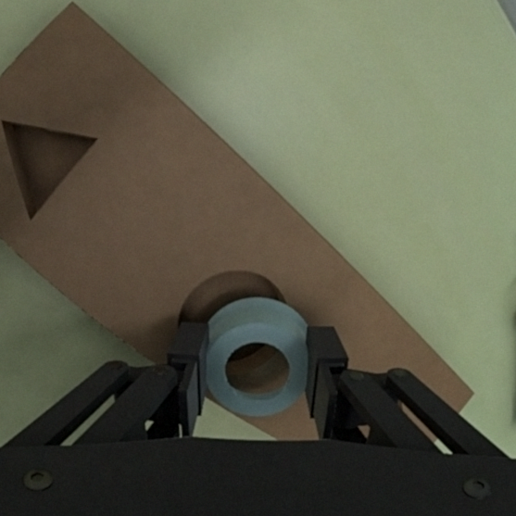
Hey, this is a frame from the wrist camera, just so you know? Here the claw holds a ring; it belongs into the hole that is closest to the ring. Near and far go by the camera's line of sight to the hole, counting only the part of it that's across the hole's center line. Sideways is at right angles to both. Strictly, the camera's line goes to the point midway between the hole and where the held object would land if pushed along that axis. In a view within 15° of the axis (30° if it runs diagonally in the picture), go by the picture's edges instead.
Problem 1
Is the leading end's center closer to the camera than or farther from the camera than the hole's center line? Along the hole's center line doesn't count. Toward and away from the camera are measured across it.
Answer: farther
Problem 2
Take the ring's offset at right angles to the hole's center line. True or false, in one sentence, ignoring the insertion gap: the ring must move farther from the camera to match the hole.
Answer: False, it must not move farther from the camera.
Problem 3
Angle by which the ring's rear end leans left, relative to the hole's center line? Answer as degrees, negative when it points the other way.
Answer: 11.1
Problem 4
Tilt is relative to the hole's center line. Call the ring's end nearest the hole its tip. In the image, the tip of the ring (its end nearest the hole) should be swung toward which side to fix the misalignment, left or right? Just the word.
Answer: left
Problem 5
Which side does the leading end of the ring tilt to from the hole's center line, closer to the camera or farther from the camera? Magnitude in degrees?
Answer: 11.4° farther
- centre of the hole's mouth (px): (234, 325)
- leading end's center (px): (256, 351)
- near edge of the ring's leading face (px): (230, 303)
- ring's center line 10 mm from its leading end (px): (257, 364)
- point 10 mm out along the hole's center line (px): (242, 337)
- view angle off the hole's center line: 25.4°
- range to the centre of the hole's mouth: 12.4 cm
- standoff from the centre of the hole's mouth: 6 mm
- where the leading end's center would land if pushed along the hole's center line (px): (251, 343)
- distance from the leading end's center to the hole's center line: 9 mm
